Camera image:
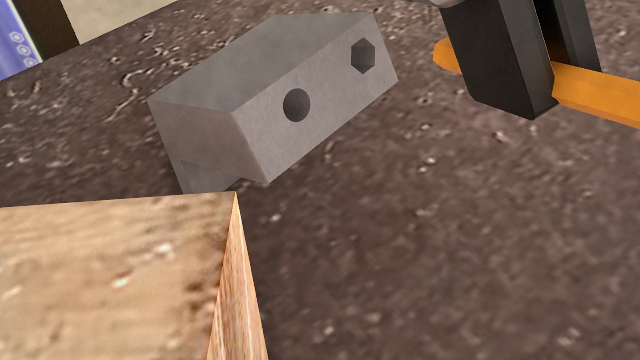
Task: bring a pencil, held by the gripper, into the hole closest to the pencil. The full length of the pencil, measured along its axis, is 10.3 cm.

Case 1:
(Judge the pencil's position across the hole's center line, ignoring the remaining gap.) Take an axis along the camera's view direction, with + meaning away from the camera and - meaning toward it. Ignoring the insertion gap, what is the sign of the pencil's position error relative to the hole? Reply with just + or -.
-
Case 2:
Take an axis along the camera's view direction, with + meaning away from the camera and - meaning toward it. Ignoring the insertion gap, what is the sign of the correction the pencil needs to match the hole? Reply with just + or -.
+
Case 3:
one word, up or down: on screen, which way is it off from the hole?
up
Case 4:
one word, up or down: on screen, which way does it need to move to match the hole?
down
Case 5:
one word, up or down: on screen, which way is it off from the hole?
up
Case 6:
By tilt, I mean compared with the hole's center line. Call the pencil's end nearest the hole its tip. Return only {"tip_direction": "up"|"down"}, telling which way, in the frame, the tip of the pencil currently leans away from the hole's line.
{"tip_direction": "up"}
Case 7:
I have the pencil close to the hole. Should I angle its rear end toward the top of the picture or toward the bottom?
Top
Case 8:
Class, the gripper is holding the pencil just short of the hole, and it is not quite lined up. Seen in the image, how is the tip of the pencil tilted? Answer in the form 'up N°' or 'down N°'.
up 8°
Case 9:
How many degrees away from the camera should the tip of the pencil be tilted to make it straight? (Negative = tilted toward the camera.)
-14°
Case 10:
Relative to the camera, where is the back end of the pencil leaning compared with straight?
Toward the camera
